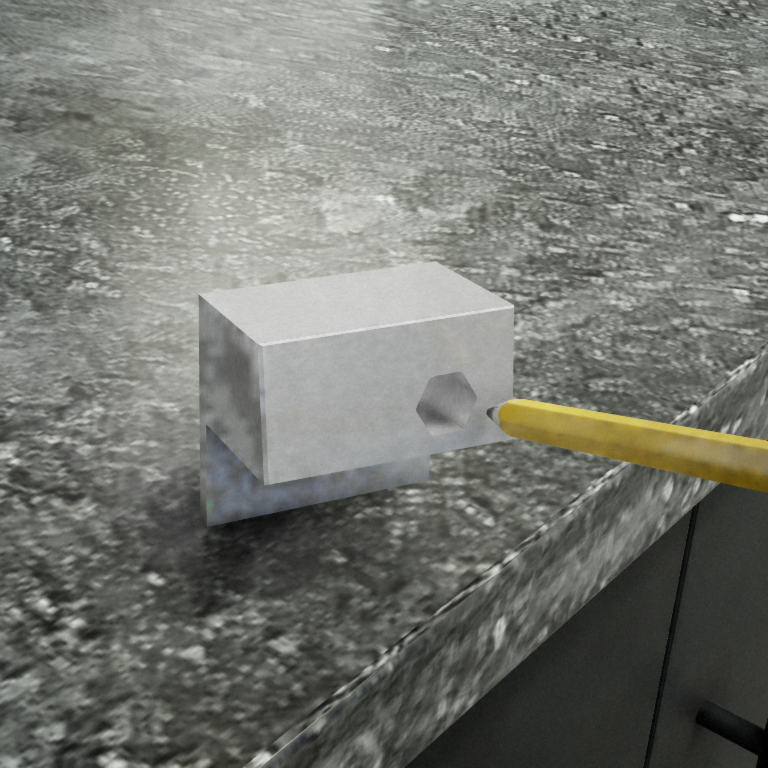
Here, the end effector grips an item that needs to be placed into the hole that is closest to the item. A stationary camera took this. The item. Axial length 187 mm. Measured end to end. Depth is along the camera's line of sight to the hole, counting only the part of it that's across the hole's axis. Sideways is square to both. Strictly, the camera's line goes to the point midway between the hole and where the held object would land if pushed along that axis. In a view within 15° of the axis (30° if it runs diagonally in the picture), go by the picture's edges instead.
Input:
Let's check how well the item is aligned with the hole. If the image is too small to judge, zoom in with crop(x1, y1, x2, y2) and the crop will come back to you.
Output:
crop(380, 300, 620, 540)
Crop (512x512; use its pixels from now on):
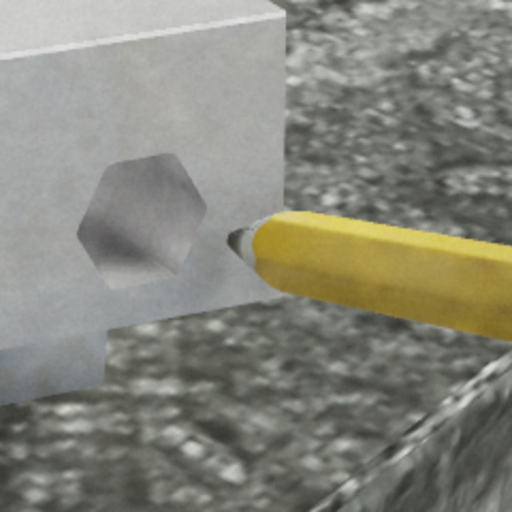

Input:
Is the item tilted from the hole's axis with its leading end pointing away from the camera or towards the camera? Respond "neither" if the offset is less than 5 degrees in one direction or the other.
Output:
Away

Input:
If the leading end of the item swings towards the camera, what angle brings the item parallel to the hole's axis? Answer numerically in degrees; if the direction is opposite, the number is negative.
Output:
8.7

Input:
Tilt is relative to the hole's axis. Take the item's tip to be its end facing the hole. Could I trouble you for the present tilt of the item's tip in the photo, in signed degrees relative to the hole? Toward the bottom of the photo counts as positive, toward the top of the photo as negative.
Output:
+10.7°

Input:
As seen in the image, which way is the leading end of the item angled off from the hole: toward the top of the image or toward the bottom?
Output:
bottom

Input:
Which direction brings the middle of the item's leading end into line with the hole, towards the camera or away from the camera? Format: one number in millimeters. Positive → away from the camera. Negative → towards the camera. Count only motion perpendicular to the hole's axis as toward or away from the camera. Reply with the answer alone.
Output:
-8.1

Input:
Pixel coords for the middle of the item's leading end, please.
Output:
[233, 239]

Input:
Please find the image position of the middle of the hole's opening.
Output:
[142, 221]

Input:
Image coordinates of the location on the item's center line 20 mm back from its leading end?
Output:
[337, 260]

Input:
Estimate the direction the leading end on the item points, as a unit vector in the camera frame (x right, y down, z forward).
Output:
[-0.40, -0.07, 0.92]

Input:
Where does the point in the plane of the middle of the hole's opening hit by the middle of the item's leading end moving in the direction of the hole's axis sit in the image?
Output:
[223, 232]
